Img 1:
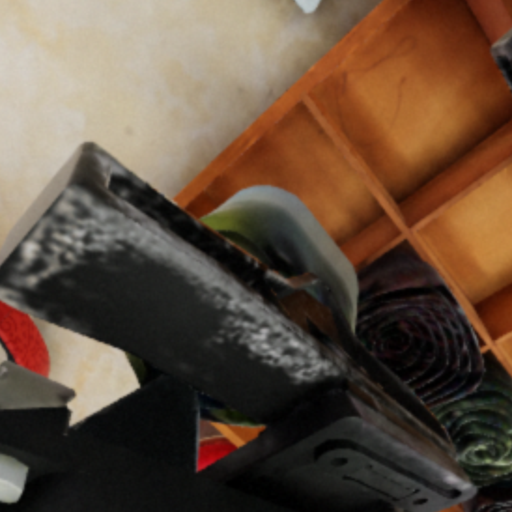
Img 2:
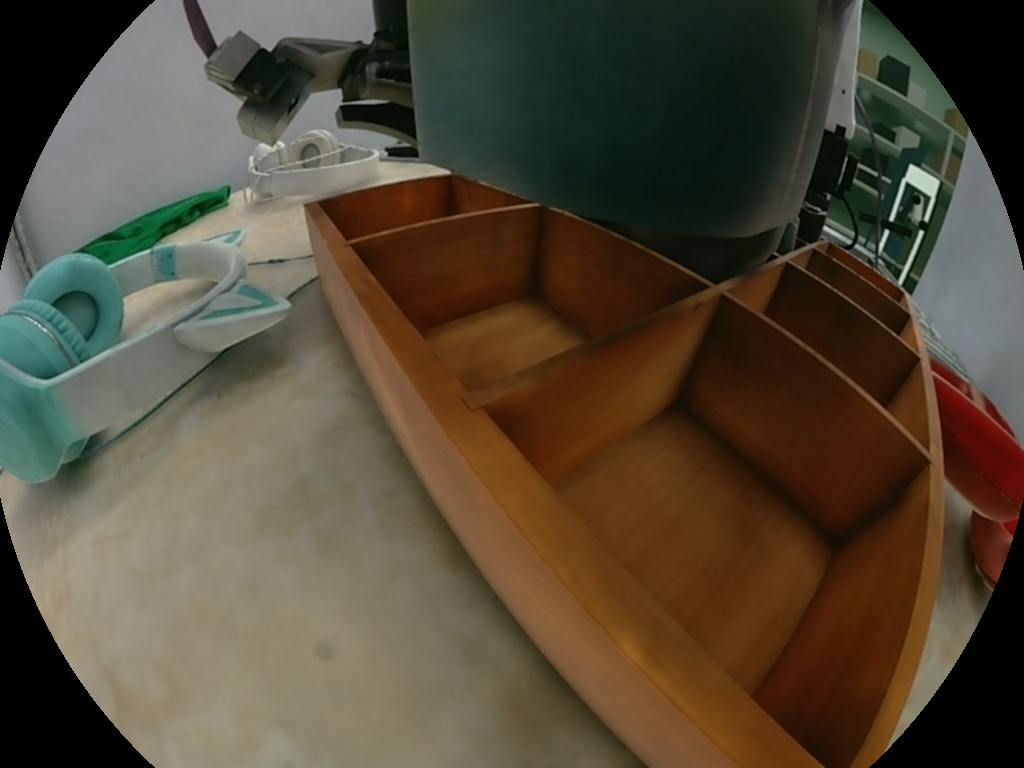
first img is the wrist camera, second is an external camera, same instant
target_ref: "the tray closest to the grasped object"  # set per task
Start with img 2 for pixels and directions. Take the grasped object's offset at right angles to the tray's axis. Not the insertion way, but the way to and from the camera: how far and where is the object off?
9.3 mm too close to the camera
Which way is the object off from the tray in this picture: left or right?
right
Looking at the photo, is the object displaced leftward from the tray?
No
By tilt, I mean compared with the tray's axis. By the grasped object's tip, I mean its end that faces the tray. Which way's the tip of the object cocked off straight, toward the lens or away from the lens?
Away
